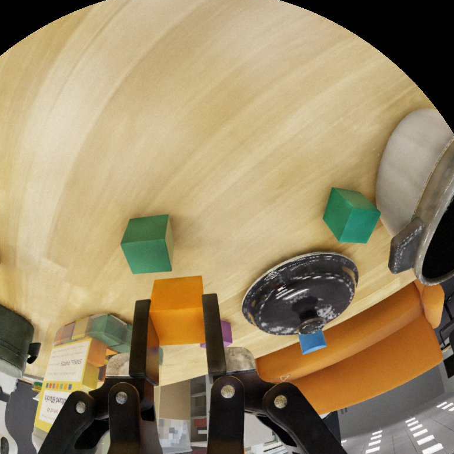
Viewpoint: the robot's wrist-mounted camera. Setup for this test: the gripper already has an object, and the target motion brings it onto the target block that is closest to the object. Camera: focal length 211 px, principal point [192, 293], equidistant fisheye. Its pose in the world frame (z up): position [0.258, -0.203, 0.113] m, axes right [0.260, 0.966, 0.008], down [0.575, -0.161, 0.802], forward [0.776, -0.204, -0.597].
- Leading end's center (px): [181, 295]
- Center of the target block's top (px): [146, 258]
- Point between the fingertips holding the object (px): [178, 308]
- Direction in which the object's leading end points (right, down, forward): [-0.01, -0.64, 0.77]
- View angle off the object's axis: 40 deg
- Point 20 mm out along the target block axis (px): [141, 285]
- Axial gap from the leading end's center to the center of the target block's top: 15.0 mm
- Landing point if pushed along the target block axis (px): [181, 275]

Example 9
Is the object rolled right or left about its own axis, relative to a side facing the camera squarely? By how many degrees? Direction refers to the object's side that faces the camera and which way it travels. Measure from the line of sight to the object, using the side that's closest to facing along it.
10 deg left

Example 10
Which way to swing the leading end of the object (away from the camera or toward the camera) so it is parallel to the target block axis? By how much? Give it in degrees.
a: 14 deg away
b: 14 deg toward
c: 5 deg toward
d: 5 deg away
b

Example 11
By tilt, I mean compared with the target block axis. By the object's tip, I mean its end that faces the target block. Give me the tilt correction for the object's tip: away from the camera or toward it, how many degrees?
Toward the camera, 14°

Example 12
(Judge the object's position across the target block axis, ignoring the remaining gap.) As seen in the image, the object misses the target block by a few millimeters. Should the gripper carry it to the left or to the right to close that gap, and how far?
To the left, 21.8 mm

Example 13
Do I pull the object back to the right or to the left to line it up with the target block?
left

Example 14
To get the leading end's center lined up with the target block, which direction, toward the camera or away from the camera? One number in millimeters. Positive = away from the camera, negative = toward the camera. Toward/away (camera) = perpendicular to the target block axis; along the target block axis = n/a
-11.9

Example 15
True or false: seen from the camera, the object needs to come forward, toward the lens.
True

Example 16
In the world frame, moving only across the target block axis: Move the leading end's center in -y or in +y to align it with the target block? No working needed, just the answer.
-y

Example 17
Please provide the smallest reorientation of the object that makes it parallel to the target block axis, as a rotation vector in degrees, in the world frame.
[4, 13, 0]

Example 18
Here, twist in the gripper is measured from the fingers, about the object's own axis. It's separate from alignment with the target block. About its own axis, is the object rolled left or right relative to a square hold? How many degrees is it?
0 deg

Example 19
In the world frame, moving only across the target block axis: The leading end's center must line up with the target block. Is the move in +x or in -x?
-x

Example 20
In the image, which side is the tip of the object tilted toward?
Right

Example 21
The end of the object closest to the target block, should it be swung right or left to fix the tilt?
It should be swung left.

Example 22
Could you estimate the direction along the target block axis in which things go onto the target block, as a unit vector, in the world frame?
[0.00, 0.00, -1.00]

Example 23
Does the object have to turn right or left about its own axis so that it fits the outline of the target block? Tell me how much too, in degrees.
1 deg right

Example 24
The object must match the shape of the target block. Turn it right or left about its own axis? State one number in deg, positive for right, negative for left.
1

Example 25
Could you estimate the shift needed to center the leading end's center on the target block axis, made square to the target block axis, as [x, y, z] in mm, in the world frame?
[-20.0, -14.7, 0.0]
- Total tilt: 14 deg
